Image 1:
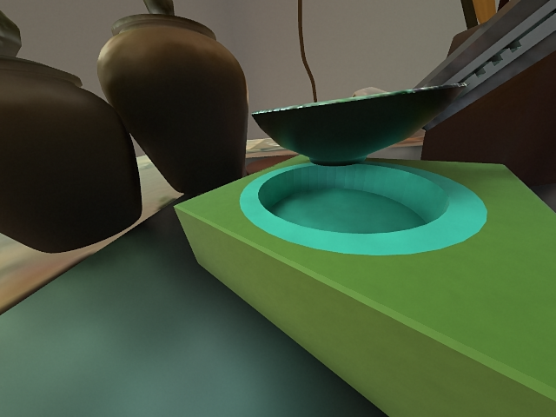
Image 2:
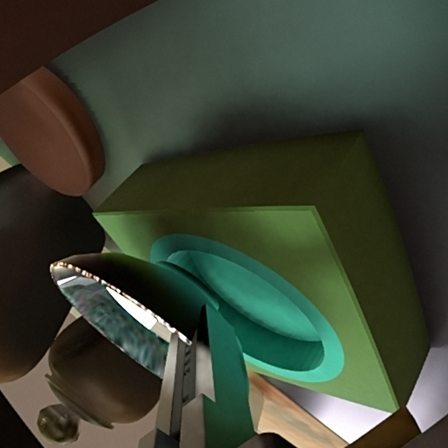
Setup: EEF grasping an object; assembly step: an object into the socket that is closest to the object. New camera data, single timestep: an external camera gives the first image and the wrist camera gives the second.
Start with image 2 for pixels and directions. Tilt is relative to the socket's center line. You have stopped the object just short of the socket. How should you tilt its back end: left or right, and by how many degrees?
Left, 1.7°
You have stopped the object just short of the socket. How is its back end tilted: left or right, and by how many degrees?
Right, 1.7°
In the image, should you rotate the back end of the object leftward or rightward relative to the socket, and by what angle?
Leftward, 1.7°
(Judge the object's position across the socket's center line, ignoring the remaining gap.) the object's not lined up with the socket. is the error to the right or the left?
to the left
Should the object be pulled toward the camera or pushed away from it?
pushed
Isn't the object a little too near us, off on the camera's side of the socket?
Yes
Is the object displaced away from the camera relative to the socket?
No
